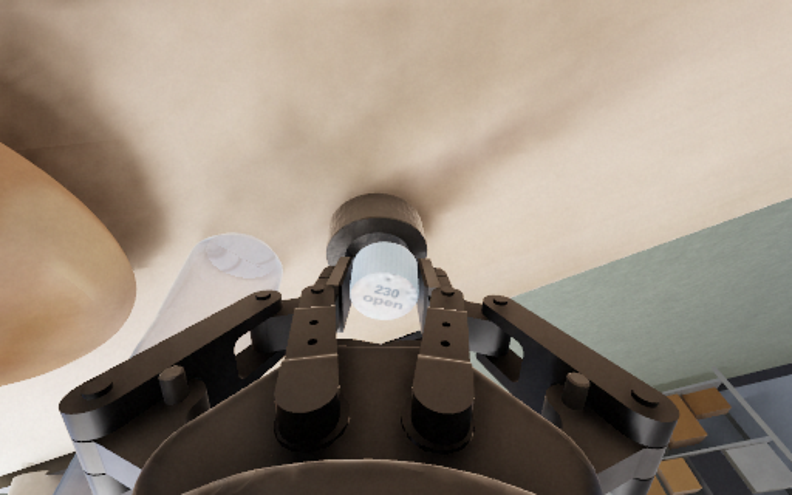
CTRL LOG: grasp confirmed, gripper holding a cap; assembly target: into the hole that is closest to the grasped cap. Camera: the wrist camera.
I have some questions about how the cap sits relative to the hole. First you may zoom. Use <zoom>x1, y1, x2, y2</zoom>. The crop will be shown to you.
<zoom>330, 180, 490, 340</zoom>
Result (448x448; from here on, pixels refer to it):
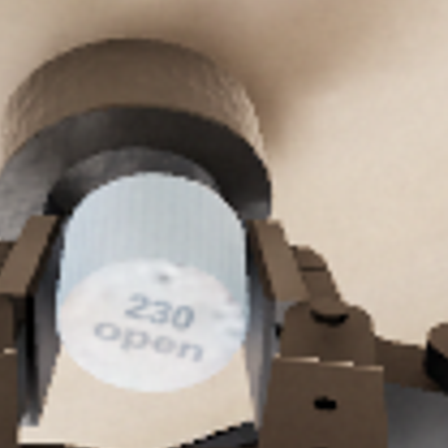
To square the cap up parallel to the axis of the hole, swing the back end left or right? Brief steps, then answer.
Leading end at (155, 244)
20 mm back along its center line: (152, 319)
If it were straight, that would be at (163, 329)
The difference has a component of 10.6 px left
At about 5.83 px/mm, that's 10.6 / 5.83 = 1.8 mm
Its back end leans asin(1.8 / 20) = 5° that way, so its leading end points right
Answer: Right
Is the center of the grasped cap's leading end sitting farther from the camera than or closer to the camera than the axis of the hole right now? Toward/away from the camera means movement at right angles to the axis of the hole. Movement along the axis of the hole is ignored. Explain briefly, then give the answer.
Leading end at (155, 244), hole at (134, 216)
Gap along the axis ≈ 11.9 mm
Pushed straight in, it lands at (151, 200)
Its miss has a component of 13.9 px closer to the camera
Scale that way ≈ 3.52 px/mm
Offset = 13.9 / 3.52 = 3.9 mm
Answer: Closer
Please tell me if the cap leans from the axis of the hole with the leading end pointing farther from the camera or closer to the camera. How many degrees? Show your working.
If it were straight, the cap would be seen about 47° from end-on
It's seen about 40° from end-on
Its back end leans 47 - 40 = 7° closer to the camera, so its leading end points farther from the camera
Answer: Farther, 7°
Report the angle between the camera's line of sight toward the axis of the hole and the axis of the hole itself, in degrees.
45°
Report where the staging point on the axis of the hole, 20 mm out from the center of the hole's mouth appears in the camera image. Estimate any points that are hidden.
(139, 292)
